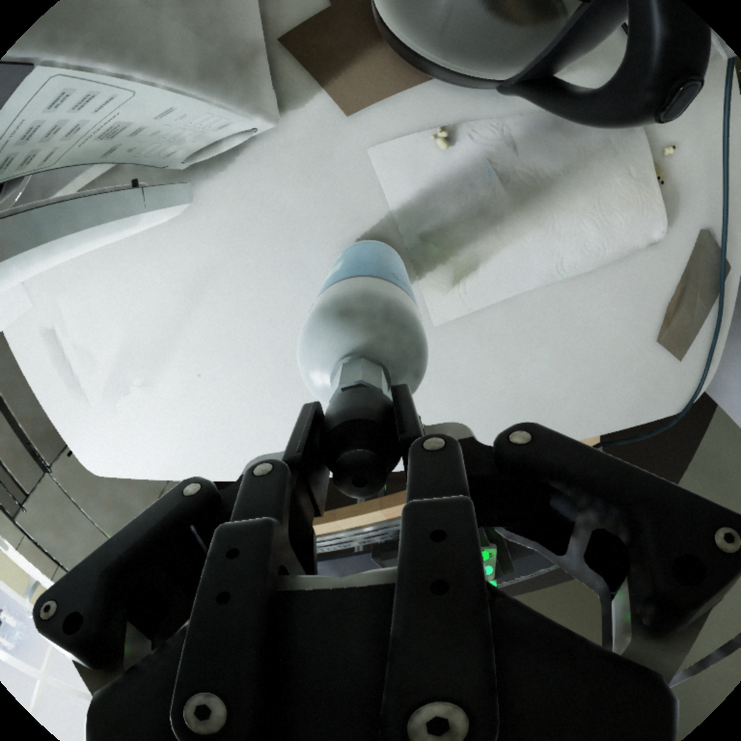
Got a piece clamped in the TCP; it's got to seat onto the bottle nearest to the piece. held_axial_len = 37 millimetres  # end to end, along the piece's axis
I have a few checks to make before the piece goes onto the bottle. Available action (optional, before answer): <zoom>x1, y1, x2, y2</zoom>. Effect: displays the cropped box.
<zoom>260, 370, 460, 570</zoom>
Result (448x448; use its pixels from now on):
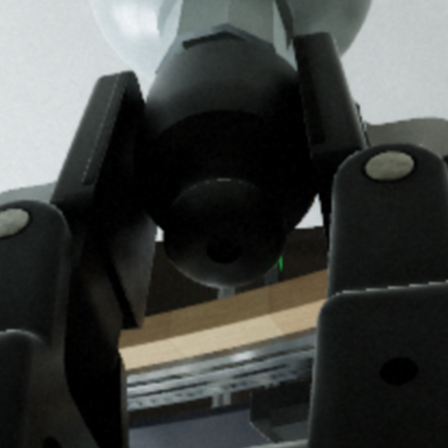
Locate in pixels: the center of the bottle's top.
[221, 78]
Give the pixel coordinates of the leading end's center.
[228, 113]
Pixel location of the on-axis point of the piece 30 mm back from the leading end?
[225, 219]
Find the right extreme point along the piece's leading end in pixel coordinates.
[311, 118]
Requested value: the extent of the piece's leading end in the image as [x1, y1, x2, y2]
[146, 36, 311, 183]
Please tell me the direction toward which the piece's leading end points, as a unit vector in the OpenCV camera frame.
[-0.01, -0.32, 0.95]
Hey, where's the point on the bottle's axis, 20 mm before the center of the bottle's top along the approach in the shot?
[214, 159]
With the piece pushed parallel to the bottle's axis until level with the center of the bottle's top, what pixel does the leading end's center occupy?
[230, 91]
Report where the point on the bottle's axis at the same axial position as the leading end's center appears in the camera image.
[219, 100]
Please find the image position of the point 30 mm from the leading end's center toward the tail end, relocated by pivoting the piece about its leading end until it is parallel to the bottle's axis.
[220, 253]
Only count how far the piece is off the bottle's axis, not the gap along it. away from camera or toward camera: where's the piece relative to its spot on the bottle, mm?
away from camera, 2.7 mm
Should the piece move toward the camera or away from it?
toward
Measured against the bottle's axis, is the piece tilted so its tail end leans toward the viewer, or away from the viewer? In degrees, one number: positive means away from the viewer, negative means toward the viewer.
-12
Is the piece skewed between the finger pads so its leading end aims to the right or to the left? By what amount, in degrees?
0°
